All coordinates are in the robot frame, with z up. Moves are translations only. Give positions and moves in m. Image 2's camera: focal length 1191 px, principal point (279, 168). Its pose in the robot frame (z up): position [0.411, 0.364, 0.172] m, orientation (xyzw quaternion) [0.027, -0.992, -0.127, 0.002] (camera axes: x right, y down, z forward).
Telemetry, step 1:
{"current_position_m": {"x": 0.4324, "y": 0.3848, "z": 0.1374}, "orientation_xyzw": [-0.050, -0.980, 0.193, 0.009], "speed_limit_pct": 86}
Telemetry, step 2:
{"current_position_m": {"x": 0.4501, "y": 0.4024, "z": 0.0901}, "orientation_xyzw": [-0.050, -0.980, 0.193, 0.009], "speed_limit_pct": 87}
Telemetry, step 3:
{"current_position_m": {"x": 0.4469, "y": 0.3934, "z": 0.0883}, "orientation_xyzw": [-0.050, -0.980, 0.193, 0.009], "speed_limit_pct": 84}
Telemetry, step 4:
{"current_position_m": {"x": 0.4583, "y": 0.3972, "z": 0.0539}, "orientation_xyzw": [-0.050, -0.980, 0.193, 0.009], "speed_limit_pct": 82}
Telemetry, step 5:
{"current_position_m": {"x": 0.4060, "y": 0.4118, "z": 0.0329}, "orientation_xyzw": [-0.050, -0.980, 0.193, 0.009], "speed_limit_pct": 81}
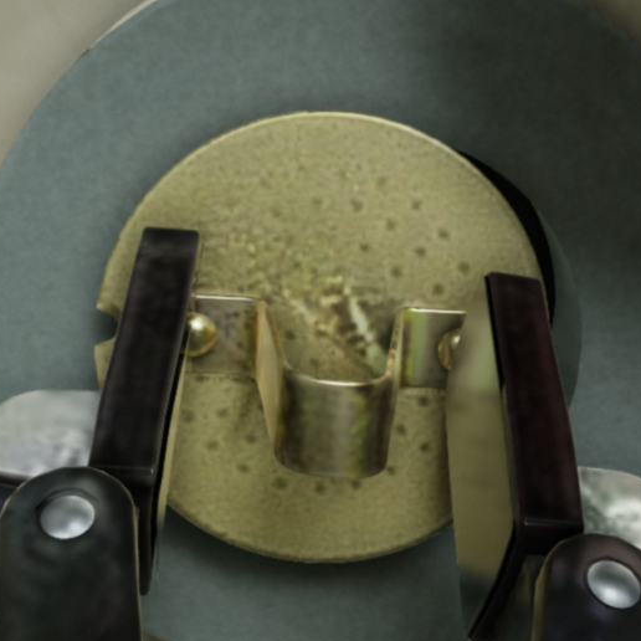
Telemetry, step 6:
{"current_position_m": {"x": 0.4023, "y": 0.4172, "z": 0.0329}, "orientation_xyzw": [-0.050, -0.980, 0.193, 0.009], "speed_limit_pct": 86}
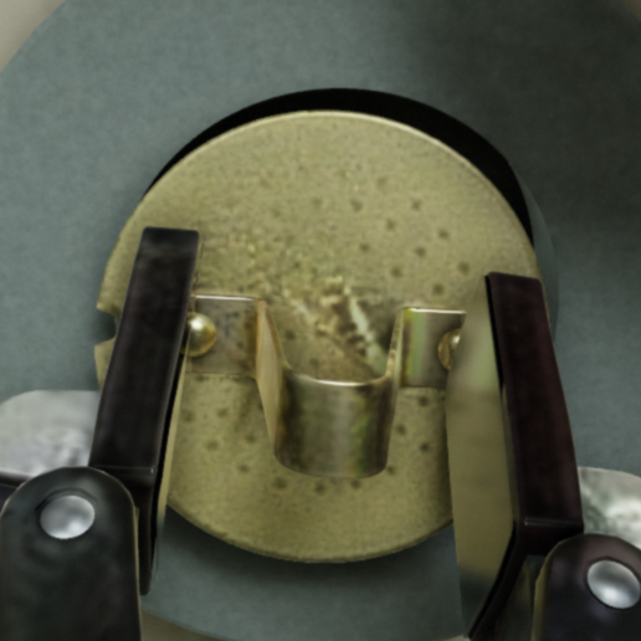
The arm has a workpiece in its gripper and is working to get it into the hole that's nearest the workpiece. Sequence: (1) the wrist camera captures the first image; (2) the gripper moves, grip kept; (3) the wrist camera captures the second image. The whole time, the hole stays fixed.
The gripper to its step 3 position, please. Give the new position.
{"x": 0.4469, "y": 0.3934, "z": 0.0883}

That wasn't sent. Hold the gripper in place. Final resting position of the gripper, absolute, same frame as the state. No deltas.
{"x": 0.4023, "y": 0.4172, "z": 0.0329}
